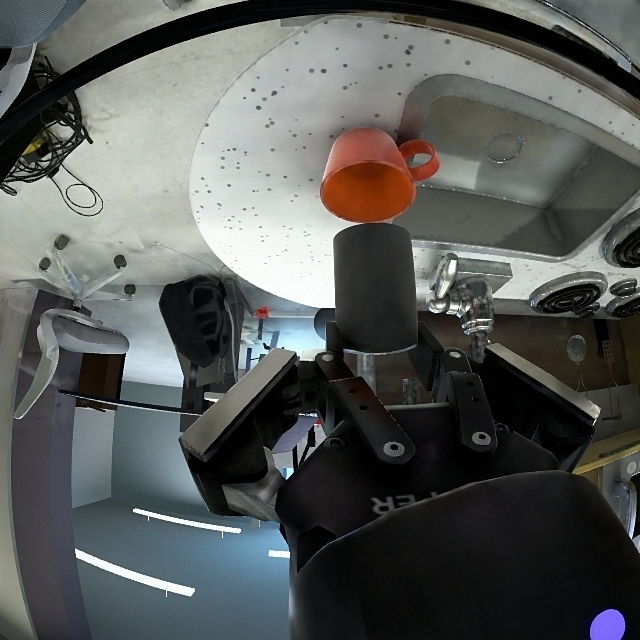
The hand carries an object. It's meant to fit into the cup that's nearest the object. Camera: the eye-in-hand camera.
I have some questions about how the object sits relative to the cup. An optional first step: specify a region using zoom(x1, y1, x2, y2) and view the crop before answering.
zoom(230, 110, 500, 380)
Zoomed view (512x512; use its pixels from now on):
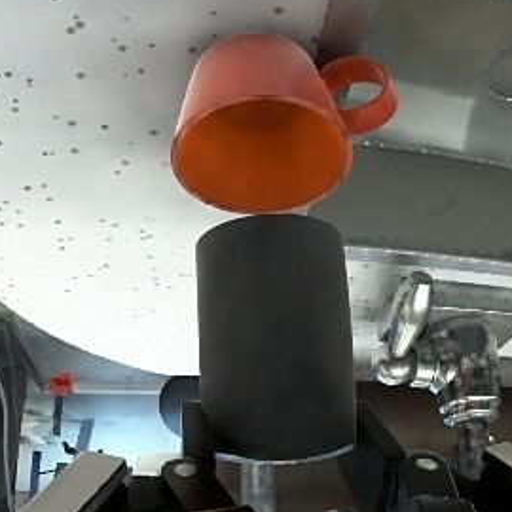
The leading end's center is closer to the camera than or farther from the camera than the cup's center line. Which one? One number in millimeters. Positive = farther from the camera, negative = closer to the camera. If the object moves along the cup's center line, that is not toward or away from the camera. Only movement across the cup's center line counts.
1
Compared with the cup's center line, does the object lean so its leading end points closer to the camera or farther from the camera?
Closer
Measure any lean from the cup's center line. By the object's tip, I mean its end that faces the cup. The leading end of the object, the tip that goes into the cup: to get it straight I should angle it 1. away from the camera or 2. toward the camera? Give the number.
1
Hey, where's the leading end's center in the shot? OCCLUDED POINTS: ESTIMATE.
[269, 244]
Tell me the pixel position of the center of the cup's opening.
[262, 161]
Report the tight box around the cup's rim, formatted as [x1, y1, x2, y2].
[178, 100, 346, 211]
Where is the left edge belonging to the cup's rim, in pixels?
[178, 168]
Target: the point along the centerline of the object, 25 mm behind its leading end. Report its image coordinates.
[274, 327]
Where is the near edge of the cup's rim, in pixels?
[256, 100]
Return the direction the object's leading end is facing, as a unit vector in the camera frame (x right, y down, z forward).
[-0.02, -0.99, 0.15]
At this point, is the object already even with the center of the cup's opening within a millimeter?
No
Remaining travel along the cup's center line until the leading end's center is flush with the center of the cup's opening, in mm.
32 mm
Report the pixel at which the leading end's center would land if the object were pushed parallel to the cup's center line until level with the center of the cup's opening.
[262, 163]
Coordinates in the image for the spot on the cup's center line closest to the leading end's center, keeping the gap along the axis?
[268, 243]
